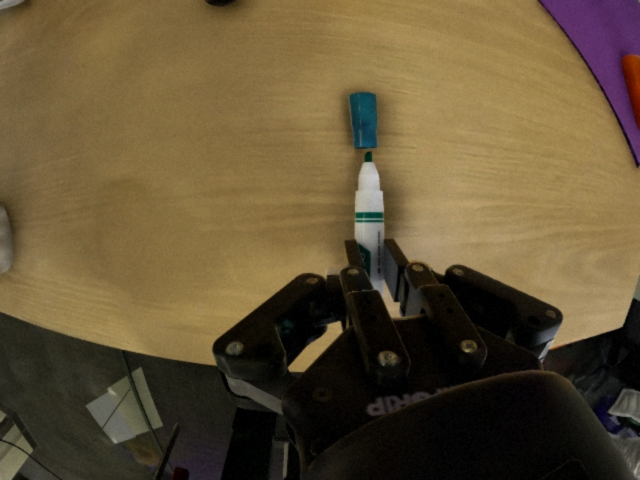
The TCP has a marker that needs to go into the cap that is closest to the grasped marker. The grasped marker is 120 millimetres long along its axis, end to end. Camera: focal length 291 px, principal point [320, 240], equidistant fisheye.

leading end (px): [368, 151]
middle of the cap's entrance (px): [365, 147]
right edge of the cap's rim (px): [376, 147]
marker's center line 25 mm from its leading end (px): [369, 192]
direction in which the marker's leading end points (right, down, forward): [-0.01, -1.00, -0.07]
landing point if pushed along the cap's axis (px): [368, 147]
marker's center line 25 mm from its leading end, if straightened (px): [370, 192]
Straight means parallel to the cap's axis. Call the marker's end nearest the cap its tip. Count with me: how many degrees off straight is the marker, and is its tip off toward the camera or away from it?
10 degrees, away from the camera.
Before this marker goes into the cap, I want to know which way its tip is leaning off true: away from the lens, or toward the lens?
Away from the lens
